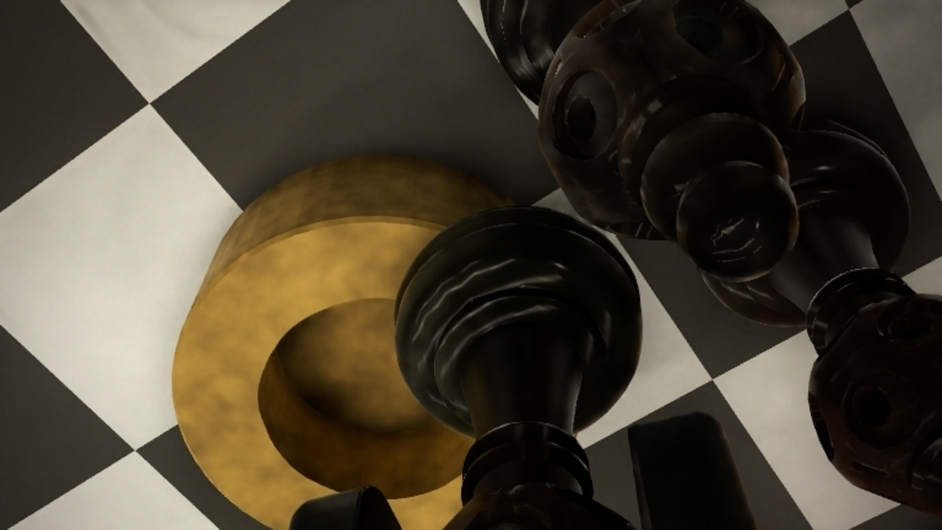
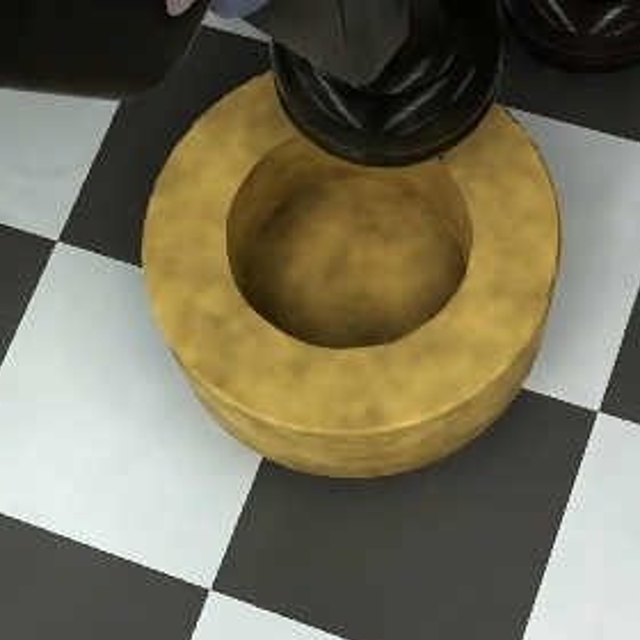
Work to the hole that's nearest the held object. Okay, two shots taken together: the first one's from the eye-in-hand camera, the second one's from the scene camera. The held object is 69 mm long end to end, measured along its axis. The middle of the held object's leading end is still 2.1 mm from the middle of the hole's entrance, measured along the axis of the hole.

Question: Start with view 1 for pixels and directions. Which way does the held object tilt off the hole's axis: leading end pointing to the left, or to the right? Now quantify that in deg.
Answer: 2° right

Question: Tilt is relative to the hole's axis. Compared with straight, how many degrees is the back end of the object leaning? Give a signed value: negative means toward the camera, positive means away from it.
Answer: +4°

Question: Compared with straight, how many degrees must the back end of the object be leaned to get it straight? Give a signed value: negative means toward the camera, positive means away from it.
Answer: -4°

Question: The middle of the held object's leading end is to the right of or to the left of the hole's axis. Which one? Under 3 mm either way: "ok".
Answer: Right

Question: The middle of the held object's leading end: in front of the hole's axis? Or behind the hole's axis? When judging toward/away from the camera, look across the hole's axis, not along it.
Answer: In front

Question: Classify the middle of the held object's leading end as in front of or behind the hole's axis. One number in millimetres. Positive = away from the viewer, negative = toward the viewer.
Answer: -14.7
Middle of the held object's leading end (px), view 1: (518, 310)
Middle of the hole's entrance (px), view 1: (380, 404)
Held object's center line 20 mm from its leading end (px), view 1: (526, 425)
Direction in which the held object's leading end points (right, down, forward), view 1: [0.00, -0.53, 0.85]
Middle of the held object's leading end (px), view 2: (386, 66)
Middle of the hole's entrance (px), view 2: (347, 233)
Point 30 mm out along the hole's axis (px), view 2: (330, 99)
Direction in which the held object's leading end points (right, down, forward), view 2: [0.09, 0.21, 0.97]
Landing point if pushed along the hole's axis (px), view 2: (386, 75)
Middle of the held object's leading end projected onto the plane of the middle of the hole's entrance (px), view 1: (517, 301)

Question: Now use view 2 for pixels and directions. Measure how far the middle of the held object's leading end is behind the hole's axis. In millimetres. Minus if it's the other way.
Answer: 21.4
